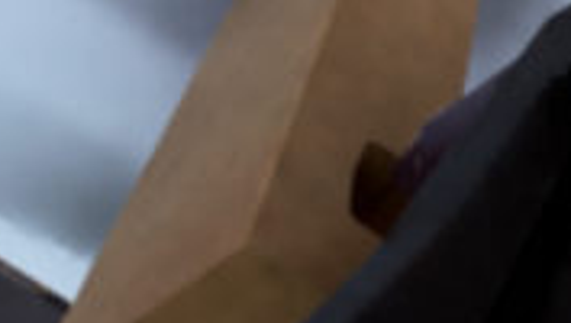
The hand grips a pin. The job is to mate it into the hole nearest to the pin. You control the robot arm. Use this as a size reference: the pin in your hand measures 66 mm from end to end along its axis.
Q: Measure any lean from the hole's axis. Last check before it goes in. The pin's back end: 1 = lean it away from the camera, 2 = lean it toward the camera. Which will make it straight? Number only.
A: 2
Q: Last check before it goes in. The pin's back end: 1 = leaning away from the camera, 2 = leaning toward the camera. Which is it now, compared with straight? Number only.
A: 1
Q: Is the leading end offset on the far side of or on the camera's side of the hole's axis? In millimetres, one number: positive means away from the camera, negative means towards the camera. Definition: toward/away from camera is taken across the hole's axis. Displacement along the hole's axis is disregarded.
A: -1.9
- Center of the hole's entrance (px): [387, 193]
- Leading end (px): [406, 183]
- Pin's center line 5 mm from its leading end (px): [439, 161]
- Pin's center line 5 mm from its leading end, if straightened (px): [435, 164]
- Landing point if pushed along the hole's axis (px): [380, 201]
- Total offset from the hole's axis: 1.9 mm
